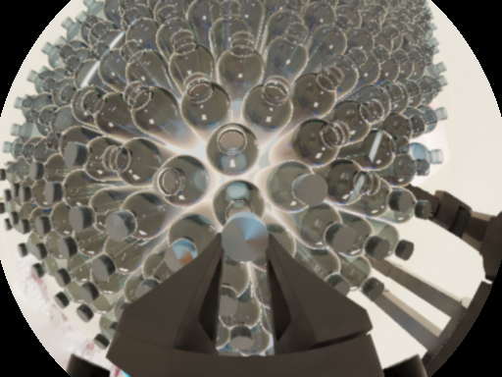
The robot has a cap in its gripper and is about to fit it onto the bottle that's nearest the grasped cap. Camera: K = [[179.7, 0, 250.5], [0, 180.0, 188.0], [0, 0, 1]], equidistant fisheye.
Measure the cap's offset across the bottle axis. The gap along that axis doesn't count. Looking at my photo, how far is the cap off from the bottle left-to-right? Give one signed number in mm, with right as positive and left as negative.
+2 mm

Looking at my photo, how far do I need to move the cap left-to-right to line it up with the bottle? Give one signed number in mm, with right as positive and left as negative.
-2 mm

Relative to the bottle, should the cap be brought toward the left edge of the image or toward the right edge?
It should be brought toward the left edge.

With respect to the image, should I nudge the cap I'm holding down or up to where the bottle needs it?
up

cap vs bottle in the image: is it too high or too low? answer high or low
low

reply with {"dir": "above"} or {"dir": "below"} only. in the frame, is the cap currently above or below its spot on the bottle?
{"dir": "below"}
